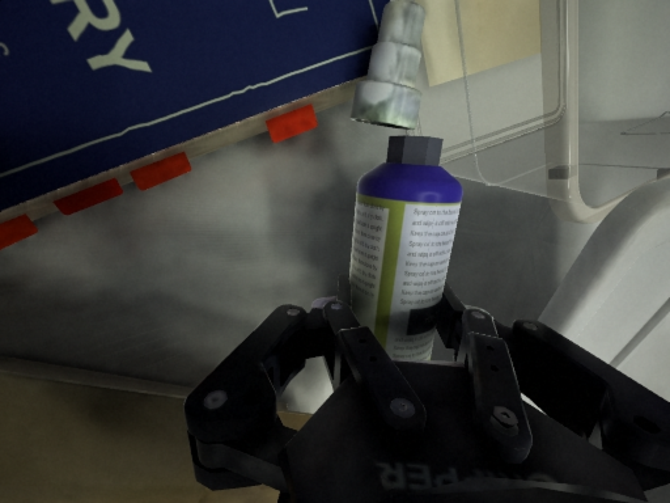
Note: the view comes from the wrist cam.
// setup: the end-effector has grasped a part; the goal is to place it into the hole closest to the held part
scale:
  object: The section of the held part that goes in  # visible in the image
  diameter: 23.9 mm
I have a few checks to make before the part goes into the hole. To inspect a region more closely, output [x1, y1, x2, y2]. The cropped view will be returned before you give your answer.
[260, 70, 530, 340]
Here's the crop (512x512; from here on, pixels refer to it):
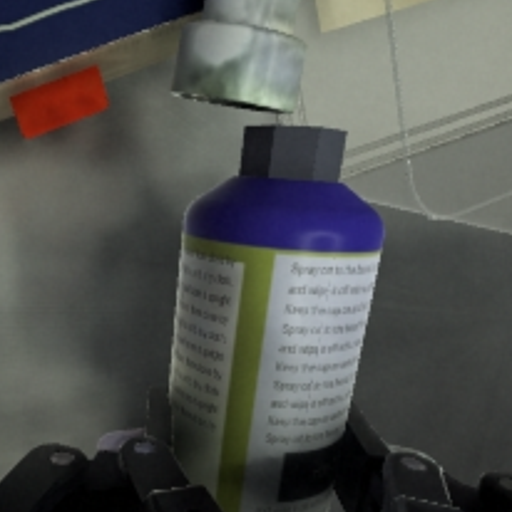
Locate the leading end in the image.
(293, 130)
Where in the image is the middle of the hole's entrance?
(231, 103)
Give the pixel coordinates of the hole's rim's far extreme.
(233, 106)
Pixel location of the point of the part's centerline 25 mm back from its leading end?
(279, 232)
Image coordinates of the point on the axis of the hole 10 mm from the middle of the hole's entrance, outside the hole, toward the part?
(222, 145)
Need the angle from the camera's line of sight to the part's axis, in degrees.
85 degrees
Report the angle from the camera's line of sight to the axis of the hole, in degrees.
87 degrees
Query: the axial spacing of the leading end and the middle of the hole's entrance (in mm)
3.7 mm
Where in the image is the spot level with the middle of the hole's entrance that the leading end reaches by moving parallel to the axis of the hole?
(297, 114)
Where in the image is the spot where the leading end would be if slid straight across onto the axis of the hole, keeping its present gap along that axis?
(227, 119)
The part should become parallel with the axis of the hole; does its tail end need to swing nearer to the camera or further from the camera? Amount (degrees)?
Further, 4 degrees
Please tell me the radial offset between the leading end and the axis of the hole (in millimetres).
16.6 mm
